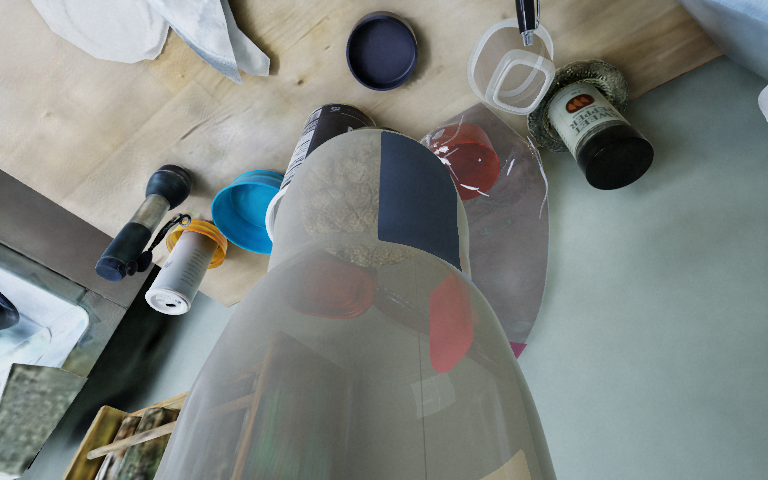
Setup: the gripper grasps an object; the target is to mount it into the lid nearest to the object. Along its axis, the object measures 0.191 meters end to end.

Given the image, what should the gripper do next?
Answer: Swing the object's rear end 9° further from the camera, pivoting on its leading end. Shift the object 4.8 mm nearer to the camera. Then guide it straight in.
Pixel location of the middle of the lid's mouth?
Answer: (381, 55)
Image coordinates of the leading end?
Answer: (375, 175)
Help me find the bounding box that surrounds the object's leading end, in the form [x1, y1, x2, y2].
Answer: [325, 126, 424, 217]
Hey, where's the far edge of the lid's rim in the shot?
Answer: (379, 88)
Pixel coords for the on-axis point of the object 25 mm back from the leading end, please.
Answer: (374, 196)
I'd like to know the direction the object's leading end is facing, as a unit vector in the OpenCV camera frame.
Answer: [0.00, -0.57, 0.82]
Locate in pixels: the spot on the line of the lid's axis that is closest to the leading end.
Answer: (374, 167)
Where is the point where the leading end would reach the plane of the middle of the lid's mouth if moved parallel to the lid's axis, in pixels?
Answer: (382, 61)
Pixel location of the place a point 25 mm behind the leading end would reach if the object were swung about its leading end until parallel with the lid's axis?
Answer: (373, 202)
